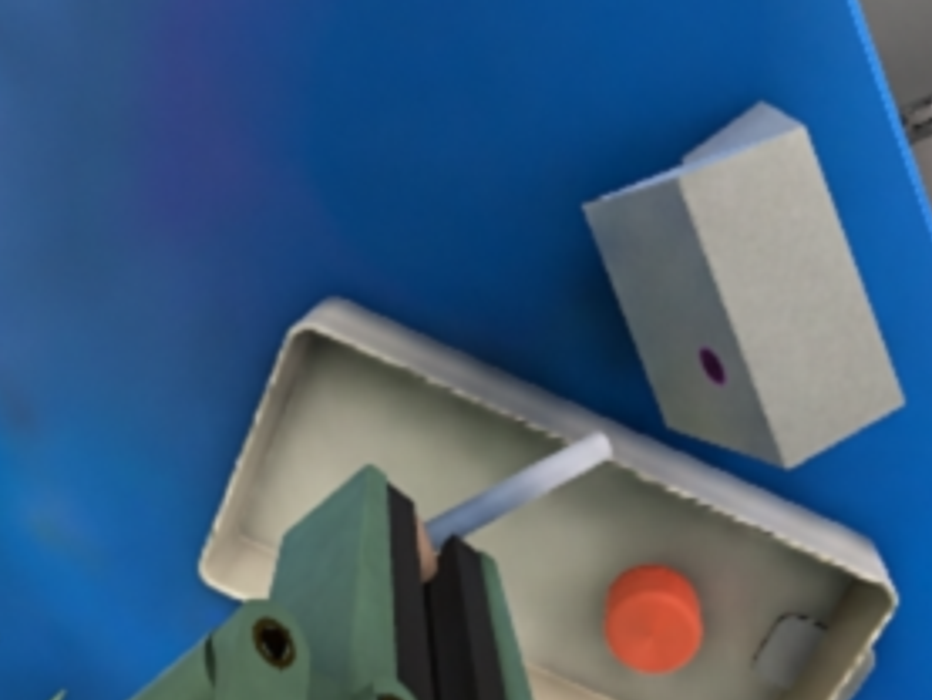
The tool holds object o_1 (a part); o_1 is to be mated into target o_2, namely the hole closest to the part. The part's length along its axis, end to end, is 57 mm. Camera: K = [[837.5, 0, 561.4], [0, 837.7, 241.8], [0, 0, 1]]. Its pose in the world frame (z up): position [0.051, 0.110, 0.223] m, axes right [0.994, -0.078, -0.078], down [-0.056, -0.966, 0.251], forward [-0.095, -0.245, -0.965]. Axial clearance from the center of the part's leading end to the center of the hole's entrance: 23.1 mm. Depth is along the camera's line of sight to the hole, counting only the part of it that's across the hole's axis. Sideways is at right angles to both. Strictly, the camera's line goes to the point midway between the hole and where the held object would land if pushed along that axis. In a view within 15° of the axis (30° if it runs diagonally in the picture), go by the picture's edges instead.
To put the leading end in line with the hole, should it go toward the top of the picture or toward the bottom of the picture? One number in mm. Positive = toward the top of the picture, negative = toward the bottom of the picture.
+4.3
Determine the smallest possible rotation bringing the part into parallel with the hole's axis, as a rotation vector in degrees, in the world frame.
[0, 0, -1]
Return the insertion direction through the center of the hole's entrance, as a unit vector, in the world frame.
[0.86, 0.20, -0.46]
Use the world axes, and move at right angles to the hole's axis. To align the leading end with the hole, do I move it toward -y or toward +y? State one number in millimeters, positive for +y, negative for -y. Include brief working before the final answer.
Move toward the bottom of the picture ≈ -4.3 mm, along [0.41, -0.82, 0.40]
Move further from the camera ≈ -14.9 mm, along [-0.30, -0.53, -0.79]
y: -4.3 × -0.82 + -14.9 × -0.53 = 11.4 mm
Answer: +11.4
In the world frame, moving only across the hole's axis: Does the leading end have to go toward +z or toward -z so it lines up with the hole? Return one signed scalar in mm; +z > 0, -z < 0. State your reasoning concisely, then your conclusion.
Move toward the bottom of the picture ≈ -4.3 mm, along [0.41, -0.82, 0.40]
Move further from the camera ≈ -14.9 mm, along [-0.30, -0.53, -0.79]
z: -4.3 × 0.4 + -14.9 × -0.79 = 10.1 mm
Answer: +10.1
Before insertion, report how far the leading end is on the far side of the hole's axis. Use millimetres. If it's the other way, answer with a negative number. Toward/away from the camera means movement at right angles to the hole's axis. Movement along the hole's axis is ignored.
+14.9
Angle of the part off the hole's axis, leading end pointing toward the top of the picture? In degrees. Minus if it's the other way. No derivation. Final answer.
0
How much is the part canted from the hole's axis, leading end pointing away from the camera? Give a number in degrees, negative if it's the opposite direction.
-1
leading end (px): [606, 442]
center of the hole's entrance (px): [712, 366]
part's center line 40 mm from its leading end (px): [431, 533]
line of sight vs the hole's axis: 66 degrees
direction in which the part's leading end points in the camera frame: [0.88, -0.37, 0.31]
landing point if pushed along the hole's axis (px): [697, 397]
